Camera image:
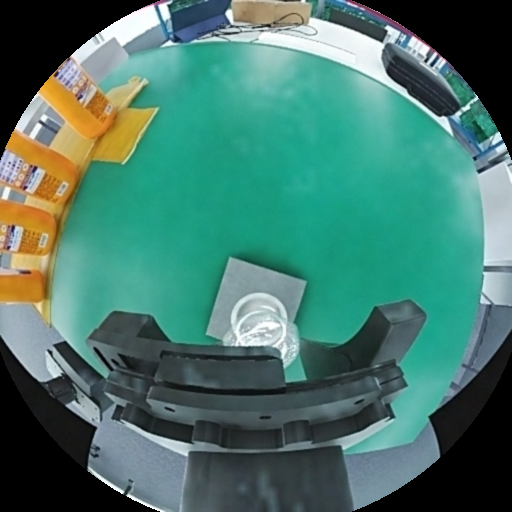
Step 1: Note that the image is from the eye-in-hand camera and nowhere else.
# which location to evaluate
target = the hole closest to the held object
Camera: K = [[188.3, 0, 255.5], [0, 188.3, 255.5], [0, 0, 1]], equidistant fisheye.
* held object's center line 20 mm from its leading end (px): (261, 335)
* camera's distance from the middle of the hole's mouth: 19.7 cm
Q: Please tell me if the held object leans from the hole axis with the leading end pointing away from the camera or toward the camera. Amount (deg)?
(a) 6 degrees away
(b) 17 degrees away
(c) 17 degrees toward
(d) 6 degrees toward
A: c
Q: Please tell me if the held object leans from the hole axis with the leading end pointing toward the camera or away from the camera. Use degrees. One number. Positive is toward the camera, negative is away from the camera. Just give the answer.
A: +17
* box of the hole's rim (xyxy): [235, 297, 282, 342]
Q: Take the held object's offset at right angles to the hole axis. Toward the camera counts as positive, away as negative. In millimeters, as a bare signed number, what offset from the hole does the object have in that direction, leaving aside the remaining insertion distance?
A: -2.2
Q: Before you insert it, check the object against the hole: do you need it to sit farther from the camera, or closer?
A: Closer
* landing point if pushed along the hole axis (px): (260, 322)
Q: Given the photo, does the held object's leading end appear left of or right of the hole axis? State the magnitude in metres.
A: right, 0.0012 m
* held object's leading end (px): (260, 324)
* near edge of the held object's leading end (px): (259, 305)
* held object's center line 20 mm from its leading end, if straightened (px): (260, 330)
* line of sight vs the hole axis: 15 degrees
